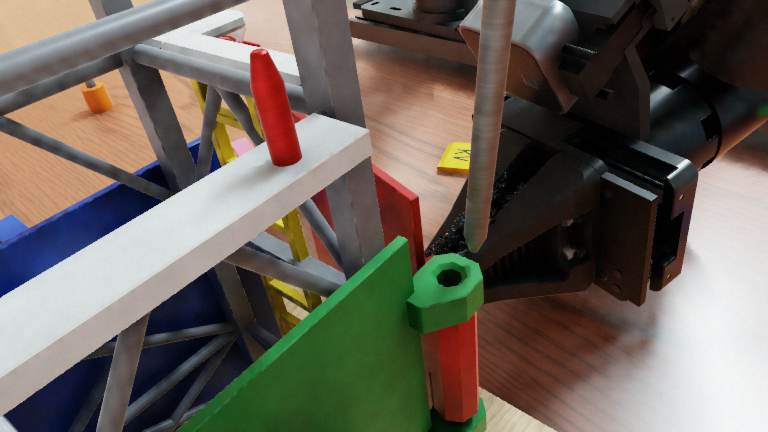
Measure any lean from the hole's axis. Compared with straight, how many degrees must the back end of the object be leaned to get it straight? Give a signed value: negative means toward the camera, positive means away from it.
+6°
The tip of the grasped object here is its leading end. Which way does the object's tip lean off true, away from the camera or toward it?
Away
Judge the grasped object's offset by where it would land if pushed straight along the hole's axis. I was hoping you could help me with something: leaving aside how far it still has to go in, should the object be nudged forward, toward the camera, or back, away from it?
forward
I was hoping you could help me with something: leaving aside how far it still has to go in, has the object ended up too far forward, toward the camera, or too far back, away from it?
back
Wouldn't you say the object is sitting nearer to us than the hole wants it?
No
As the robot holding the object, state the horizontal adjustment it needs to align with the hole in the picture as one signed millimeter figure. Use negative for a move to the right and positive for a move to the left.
+6.8 mm
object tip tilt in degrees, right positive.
-5
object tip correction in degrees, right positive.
5
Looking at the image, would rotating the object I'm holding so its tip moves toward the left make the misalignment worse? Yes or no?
Yes
